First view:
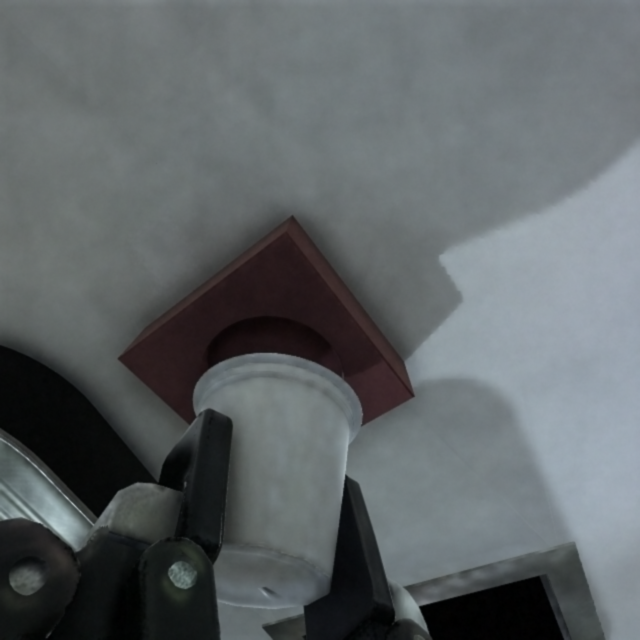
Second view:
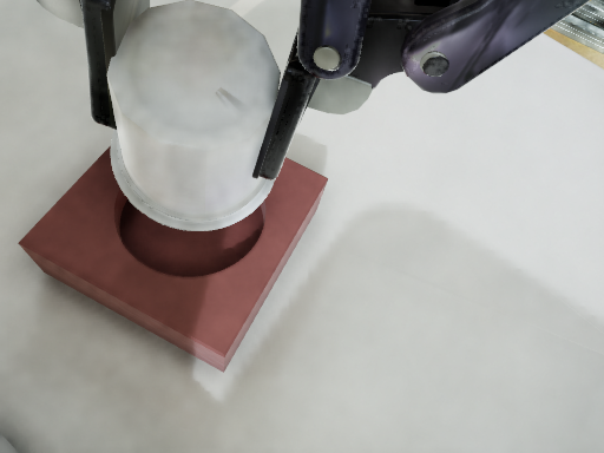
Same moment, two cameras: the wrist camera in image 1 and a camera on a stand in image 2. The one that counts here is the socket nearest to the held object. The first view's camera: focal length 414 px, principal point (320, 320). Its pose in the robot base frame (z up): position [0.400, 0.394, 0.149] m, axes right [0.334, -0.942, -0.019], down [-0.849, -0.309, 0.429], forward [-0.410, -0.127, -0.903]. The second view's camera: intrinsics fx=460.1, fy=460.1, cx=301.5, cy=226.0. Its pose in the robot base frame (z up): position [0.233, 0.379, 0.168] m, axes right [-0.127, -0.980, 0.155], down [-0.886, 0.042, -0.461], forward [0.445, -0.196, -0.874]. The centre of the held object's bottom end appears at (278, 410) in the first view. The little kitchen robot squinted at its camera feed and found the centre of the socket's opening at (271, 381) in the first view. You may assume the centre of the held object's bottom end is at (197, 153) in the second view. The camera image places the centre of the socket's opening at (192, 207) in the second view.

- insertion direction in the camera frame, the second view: [-0.15, 0.46, 0.87]
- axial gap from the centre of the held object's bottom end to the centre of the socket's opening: 23 mm
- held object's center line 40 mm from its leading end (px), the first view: (252, 551)
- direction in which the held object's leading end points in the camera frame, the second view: [-0.21, 0.24, 0.95]
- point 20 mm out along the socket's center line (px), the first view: (264, 416)
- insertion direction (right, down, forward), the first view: [0.02, -0.43, 0.90]

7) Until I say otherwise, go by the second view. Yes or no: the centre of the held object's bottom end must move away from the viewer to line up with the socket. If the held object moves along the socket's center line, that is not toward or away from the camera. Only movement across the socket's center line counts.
no

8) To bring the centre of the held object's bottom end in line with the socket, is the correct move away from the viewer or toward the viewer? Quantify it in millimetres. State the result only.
toward, 6 mm

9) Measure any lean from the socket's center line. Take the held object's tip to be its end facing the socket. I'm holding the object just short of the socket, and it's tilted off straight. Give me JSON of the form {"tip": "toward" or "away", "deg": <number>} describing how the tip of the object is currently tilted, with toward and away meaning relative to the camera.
{"tip": "away", "deg": 14}

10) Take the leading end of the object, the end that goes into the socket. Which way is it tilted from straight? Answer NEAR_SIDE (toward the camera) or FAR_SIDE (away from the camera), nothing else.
FAR_SIDE
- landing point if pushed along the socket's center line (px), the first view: (285, 369)
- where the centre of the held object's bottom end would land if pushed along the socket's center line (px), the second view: (200, 192)
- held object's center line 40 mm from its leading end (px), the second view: (197, 85)
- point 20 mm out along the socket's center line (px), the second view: (188, 175)

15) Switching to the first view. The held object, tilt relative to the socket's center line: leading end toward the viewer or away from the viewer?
toward

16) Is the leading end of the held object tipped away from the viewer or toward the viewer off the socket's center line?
toward

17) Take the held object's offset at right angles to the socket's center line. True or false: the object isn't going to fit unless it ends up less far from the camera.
False

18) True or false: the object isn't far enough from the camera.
True
